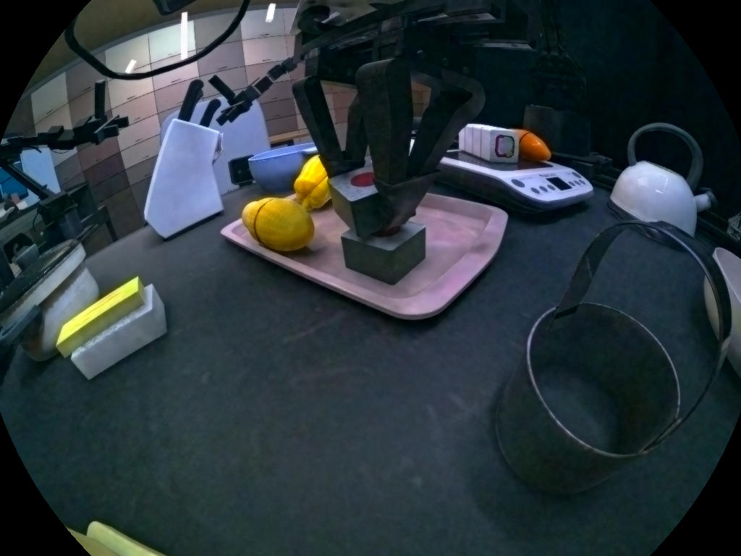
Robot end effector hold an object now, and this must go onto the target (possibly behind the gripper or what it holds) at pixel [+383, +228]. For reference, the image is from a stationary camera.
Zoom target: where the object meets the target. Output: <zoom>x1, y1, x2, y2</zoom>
<zoom>280, 140, 470, 330</zoom>
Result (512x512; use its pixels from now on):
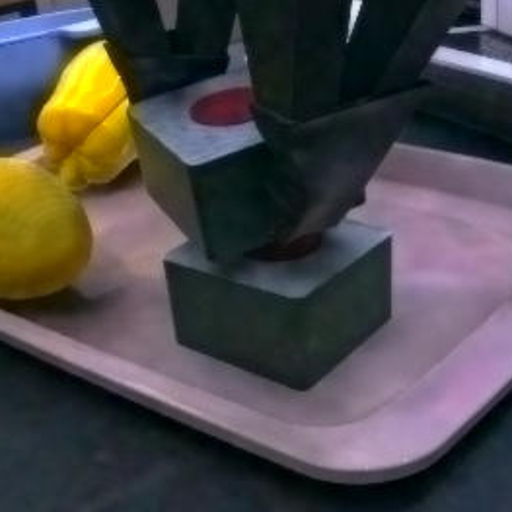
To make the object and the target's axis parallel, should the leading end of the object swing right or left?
Left
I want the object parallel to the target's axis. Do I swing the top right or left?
Right
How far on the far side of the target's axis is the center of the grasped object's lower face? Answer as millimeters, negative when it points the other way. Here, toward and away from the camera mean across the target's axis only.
6.4
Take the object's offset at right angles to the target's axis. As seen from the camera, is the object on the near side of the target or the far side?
far
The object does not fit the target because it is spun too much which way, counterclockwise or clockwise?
clockwise
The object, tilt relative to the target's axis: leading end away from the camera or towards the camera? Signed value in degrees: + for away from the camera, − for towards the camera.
8.8
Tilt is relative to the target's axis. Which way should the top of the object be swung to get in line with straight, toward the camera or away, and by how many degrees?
Away from the camera, 8.8°
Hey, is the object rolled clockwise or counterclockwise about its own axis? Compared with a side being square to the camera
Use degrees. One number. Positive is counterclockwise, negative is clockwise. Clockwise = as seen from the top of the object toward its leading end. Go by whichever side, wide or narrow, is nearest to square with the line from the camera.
22.2
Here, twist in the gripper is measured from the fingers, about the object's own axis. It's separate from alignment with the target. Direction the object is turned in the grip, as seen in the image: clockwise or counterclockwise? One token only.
clockwise
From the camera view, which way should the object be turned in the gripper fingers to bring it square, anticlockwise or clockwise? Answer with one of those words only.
anticlockwise
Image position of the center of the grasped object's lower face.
[251, 197]
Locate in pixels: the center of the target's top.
[278, 239]
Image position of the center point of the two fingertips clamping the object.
[229, 198]
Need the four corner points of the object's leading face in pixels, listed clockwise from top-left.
[145, 193], [282, 142], [370, 204], [212, 268]
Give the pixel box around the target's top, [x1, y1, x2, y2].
[156, 197, 397, 297]
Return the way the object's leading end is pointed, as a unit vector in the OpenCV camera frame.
[0.15, 0.72, 0.68]
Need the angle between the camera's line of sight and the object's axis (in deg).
60.3
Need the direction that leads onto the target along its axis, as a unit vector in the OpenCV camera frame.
[0.09, 0.82, 0.57]
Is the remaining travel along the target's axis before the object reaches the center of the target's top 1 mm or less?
No
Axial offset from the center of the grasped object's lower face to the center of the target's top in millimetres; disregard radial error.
7.7 mm
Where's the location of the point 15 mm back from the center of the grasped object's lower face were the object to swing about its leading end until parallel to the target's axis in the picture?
[245, 130]
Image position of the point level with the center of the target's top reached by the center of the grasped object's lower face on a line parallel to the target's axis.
[254, 229]
